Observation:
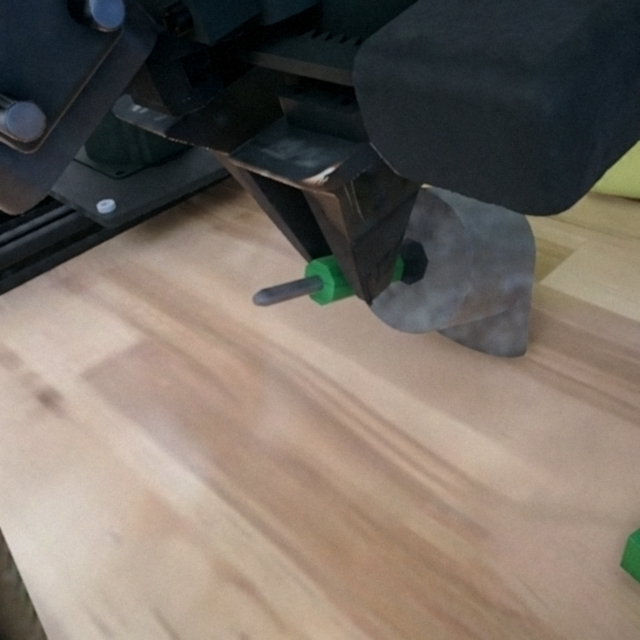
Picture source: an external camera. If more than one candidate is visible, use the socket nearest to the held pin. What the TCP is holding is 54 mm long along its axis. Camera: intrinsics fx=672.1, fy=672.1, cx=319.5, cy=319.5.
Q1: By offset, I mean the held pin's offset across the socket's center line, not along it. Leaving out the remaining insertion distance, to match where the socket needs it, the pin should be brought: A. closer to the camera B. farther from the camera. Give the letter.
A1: A

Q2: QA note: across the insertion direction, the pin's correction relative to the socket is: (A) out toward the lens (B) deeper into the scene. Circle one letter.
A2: A

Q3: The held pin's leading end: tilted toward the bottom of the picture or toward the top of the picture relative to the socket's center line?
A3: up

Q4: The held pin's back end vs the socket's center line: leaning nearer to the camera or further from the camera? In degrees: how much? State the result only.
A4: 6° further

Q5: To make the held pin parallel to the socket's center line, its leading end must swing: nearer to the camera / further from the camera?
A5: further

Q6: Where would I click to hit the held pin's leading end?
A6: (388, 263)

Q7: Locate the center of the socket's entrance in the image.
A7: (408, 261)

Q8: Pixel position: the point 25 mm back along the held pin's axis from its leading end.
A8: (332, 279)

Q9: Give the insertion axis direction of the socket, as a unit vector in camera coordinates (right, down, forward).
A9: [0.68, -0.13, 0.72]

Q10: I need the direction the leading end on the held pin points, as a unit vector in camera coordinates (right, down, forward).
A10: [0.73, -0.24, 0.64]

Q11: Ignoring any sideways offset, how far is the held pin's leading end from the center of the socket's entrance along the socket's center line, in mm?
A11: 6 mm

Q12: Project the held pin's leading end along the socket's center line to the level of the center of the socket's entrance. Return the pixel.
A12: (399, 262)
